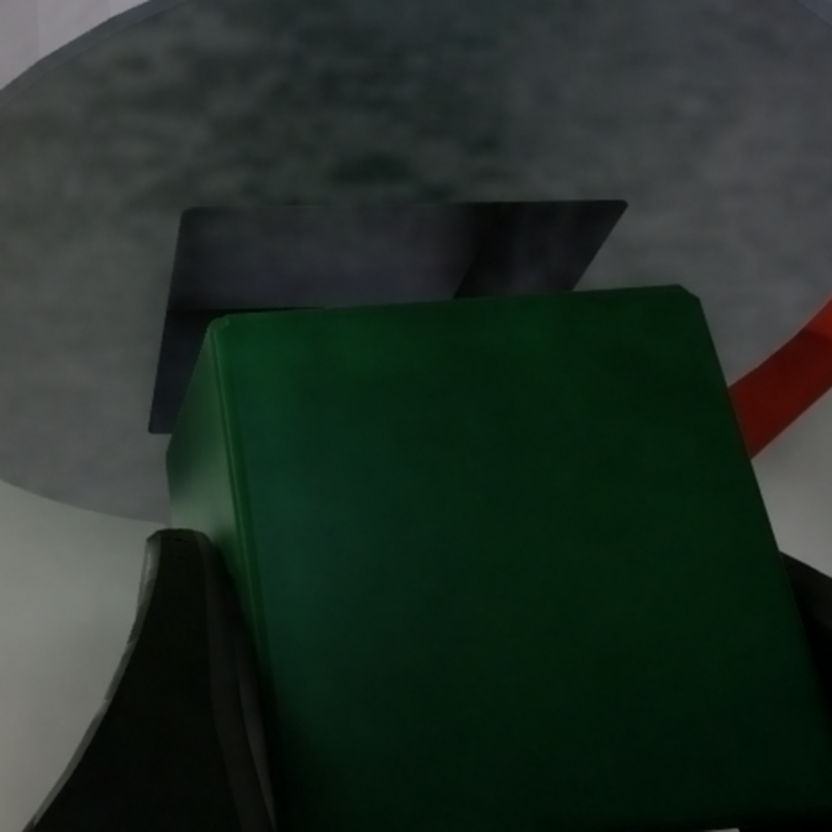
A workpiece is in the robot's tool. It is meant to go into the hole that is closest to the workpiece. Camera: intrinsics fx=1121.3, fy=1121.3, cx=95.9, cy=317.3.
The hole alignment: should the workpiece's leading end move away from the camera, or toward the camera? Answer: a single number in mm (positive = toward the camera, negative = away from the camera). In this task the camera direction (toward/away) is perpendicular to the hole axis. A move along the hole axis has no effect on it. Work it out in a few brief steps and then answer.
Leading end at (388, 378), hole at (357, 332)
Gap along the axis ≈ 13.5 mm
Pushed straight in, it lands at (366, 287)
Its miss has a component of 42.6 px toward the camera
Scale that way ≈ 4.21 px/mm
Offset = 42.6 / 4.21 = 10.1 mm
Answer: -10.1
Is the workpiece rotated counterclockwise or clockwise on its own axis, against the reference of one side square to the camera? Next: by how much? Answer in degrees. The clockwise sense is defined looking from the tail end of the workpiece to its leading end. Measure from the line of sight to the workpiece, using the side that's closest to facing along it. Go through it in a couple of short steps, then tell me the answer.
Across its leading end, its midline runs from (182, 393) to (589, 364)
Square to the camera, that would run from (185, 413) to (608, 340)
So it's rolled about 19° clockwise
Answer: 19° clockwise
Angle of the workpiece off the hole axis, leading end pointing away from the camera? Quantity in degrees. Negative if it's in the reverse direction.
-12
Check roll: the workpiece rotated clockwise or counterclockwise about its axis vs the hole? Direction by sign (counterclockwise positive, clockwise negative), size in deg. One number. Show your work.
Across its leading end, its midline runs from (182, 393) to (589, 364)
Matched to the hole, that would run from (182, 392) to (587, 365)
So it's rolled about 1° counterclockwise
Answer: 1
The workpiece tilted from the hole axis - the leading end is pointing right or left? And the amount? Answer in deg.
2° right
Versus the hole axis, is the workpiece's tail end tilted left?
Yes
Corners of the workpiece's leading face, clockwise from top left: (209, 311), (699, 278), (511, 424), (163, 451)
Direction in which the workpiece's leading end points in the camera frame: [-0.09, -0.92, 0.38]
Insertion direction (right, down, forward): [-0.06, -0.82, 0.57]
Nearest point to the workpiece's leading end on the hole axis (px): (377, 421)
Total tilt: 12°
